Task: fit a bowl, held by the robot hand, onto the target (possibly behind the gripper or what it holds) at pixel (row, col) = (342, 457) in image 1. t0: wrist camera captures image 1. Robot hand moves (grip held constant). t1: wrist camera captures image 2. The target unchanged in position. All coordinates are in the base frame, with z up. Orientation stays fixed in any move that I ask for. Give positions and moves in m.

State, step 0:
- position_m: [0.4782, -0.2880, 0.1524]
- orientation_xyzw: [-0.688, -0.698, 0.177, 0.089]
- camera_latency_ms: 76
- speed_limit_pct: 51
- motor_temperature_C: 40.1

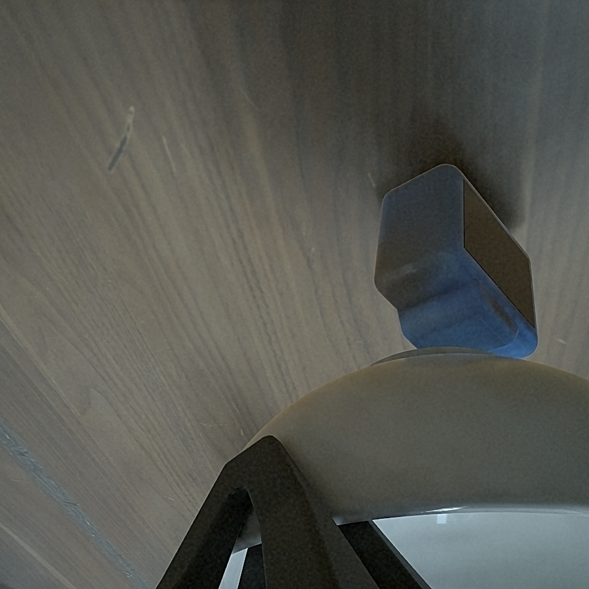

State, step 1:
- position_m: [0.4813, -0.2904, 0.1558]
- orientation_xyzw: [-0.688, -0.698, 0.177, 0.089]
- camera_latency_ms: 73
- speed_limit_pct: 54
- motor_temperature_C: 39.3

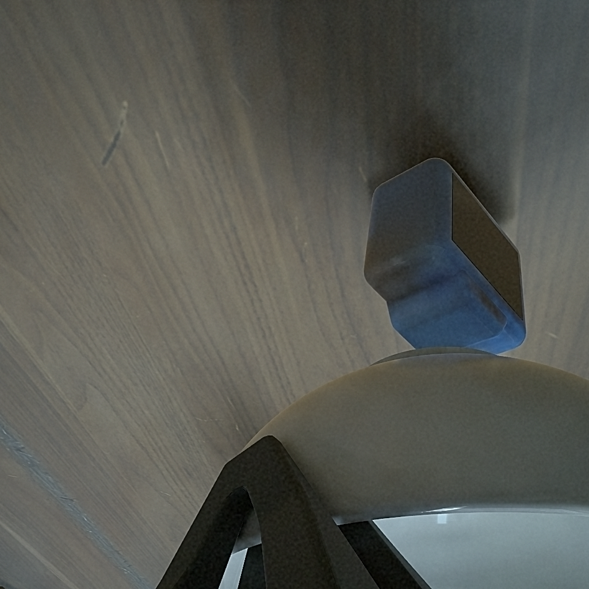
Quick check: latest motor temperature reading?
39.3 C
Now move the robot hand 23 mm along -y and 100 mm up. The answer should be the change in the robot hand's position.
[0.0000, -0.0230, 0.1000]
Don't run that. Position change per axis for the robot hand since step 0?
[0.0031, -0.0024, 0.0034]
